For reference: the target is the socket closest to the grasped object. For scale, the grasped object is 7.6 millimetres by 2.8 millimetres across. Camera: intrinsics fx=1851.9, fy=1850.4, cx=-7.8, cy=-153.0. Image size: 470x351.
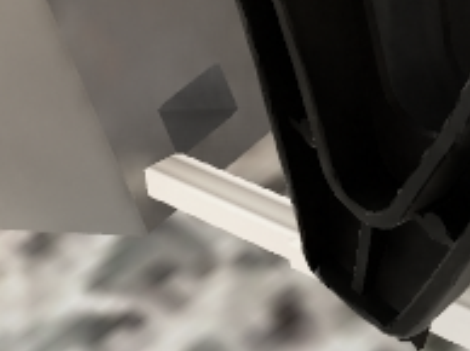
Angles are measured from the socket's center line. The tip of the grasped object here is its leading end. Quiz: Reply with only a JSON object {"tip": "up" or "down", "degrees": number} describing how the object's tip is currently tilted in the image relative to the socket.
{"tip": "up", "degrees": 16.1}

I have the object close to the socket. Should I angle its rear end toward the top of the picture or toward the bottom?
Top

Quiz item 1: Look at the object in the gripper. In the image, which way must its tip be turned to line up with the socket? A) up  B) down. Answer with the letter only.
B

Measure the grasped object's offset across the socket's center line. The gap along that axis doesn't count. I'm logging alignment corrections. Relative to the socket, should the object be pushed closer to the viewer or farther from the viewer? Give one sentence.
It should be pushed farther from the viewer.

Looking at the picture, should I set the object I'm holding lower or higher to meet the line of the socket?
higher

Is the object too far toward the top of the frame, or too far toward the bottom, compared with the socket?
Too far toward the bottom

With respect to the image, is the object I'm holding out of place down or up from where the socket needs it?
down

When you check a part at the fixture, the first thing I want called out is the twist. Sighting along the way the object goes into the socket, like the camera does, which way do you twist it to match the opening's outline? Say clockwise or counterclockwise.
counterclockwise
